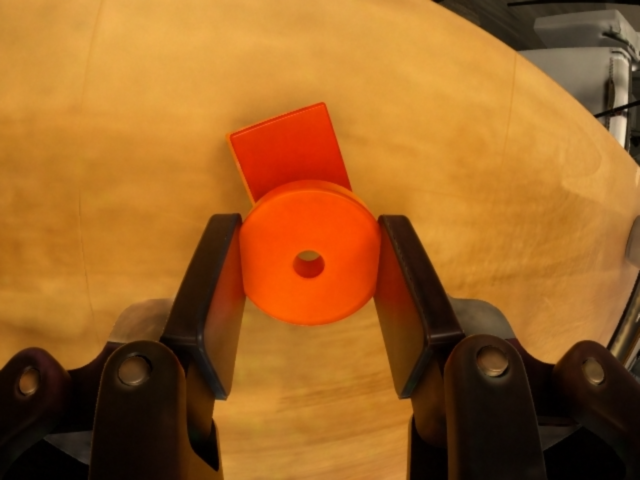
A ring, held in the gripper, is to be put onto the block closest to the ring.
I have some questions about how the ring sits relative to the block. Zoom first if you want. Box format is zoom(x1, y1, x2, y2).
zoom(100, 10, 460, 370)
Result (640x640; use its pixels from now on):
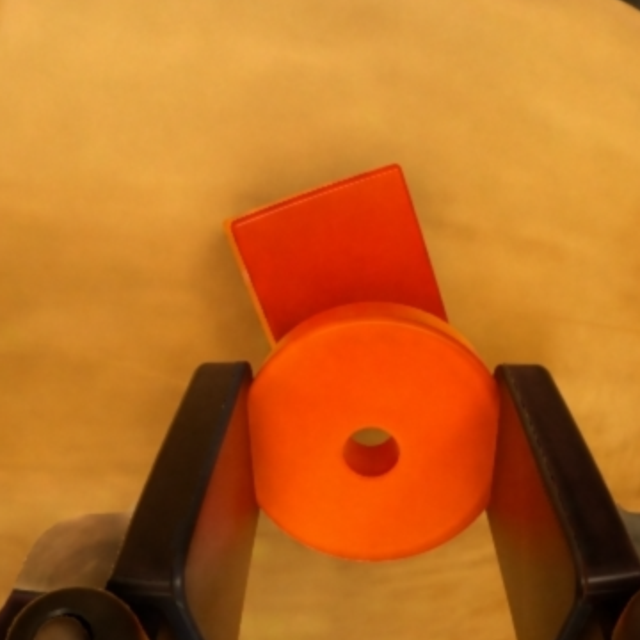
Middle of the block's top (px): (352, 289)
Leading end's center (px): (373, 423)
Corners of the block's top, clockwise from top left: (227, 222), (402, 160), (459, 348), (306, 416)
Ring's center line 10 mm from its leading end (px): (374, 454)
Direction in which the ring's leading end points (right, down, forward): [-0.04, -0.38, 0.92]
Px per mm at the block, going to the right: 6.3
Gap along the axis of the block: 9.5 mm
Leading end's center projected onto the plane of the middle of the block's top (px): (356, 403)
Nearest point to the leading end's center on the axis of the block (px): (370, 297)

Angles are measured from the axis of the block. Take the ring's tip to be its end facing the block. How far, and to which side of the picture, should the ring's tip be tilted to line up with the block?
17° to the left

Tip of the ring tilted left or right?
Right

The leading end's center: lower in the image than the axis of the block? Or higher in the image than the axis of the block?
Lower

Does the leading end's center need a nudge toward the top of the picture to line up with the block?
Yes

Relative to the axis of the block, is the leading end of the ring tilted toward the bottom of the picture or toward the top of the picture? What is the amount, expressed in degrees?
Up, 2 degrees

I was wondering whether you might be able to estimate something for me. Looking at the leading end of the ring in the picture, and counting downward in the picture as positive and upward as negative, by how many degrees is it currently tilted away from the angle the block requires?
-2°
